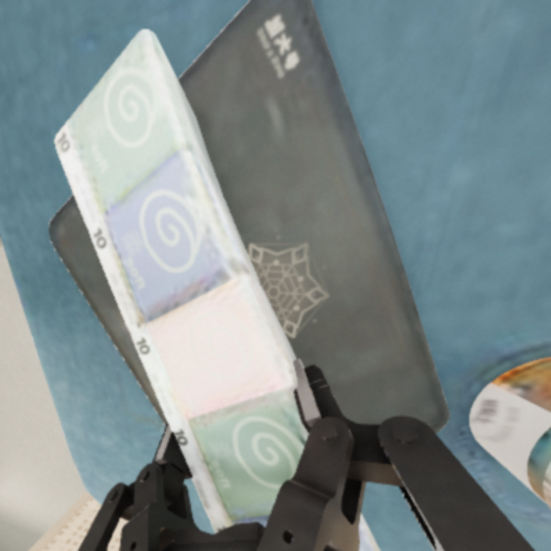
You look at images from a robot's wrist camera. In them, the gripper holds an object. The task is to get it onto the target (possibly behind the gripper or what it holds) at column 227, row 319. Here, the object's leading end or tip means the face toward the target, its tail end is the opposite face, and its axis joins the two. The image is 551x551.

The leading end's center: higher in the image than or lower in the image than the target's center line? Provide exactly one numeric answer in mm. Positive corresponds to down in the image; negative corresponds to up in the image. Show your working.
Leading end at [232, 344], target at [227, 319]
Gap along the axis ≈ 28.3 mm
Pushed straight on, it lands at [241, 334]
Its miss has a component of 14.8 px down in the image
Scale that way ≈ 1.25 px/mm
Offset = 14.8 / 1.25 = 11.8 mm
=> +11.8
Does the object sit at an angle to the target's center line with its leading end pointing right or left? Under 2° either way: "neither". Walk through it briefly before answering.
Leading end at [232, 344]
30 mm back along its center line: [214, 349]
If it were straight, that would be at [218, 359]
The difference has a component of 4.9 px left
At about 1.76 px/mm, that's 4.9 / 1.76 = 2.8 mm
Its tail end leans asin(2.8 / 30) = 5° that way, so its leading end points right
=> right
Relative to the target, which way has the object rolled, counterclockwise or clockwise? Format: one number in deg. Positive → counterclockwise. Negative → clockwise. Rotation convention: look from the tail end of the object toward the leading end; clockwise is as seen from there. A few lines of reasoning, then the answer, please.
Across its leading end, its midline runs from [153, 157] to [312, 532]
Matched to the target, that would run from [152, 157] to [312, 532]
So it's rolled about 0°
=> 0
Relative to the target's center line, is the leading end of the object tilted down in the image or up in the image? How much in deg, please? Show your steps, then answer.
Leading end at [232, 344]
30 mm back along its center line: [214, 349]
If it were straight, that would be at [218, 359]
The difference has a component of 8.8 px up in the image
At about 1.74 px/mm, that's 8.8 / 1.74 = 5.1 mm
Its tail end leans asin(5.1 / 30) = 10° that way, so its leading end points down in the image
=> down, 10°
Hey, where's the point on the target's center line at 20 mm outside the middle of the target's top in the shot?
[219, 323]
